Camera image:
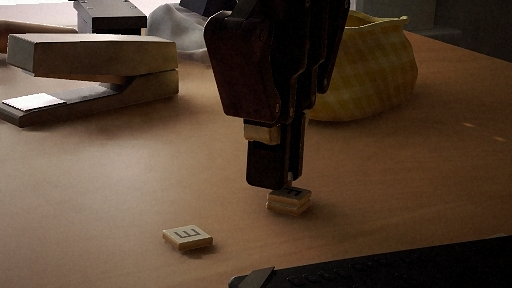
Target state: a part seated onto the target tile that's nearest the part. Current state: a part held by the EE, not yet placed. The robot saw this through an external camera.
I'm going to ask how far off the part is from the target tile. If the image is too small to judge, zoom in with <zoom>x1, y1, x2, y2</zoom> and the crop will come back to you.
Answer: <zoom>210, 110, 340, 240</zoom>
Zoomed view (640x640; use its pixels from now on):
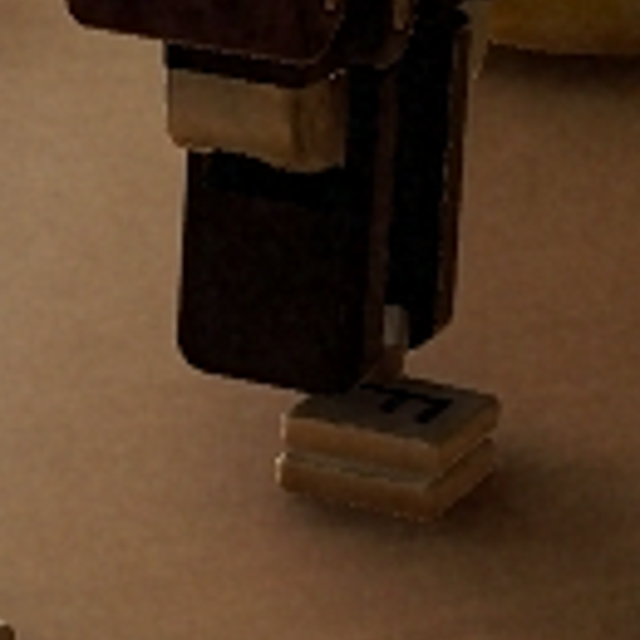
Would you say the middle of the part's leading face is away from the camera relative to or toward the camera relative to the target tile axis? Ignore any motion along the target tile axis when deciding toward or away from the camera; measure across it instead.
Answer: away
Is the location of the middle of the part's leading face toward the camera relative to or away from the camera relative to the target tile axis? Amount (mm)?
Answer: away, 11.7 mm
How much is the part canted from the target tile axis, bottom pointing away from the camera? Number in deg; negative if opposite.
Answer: -1
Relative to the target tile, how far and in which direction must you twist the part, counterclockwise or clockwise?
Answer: Twist it 20° clockwise.
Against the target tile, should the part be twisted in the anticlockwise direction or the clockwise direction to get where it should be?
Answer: clockwise
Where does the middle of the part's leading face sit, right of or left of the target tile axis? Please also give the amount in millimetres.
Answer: left, 8.0 mm
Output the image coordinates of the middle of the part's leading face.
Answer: (322, 352)
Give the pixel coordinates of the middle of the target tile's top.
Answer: (392, 402)
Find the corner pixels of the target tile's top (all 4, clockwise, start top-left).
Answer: (277, 411), (347, 360), (506, 393), (439, 446)
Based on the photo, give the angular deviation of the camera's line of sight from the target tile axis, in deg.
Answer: 70°
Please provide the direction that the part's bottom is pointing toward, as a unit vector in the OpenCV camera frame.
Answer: [-0.02, 0.96, 0.28]
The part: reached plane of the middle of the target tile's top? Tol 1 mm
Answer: yes
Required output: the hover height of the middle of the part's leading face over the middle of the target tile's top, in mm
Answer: 1.0 mm
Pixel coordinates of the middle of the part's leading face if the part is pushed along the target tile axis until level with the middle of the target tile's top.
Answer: (321, 360)
